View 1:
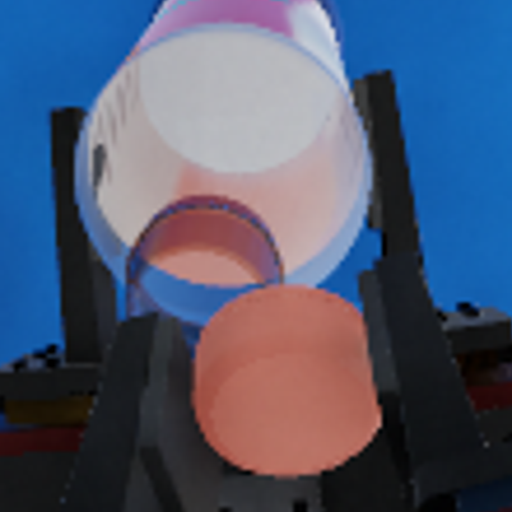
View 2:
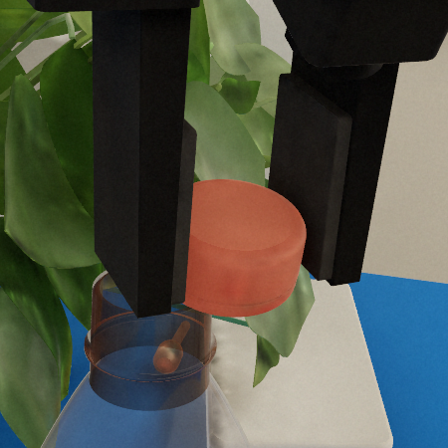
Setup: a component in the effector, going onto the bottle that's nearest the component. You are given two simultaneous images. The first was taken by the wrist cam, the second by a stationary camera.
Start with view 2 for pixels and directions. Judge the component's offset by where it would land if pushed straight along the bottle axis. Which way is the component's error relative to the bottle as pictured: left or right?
Right
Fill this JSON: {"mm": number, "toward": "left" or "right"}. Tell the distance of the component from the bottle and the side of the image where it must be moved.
{"mm": 15, "toward": "left"}
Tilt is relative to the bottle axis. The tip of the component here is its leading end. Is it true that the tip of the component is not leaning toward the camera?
Yes
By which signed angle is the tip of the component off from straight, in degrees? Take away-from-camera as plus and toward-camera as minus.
+10°
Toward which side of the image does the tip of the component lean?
Left
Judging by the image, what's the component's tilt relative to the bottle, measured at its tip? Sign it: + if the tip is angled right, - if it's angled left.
-4°
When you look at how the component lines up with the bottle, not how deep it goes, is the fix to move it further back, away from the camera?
Yes
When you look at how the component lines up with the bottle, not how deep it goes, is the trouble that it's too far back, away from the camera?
No
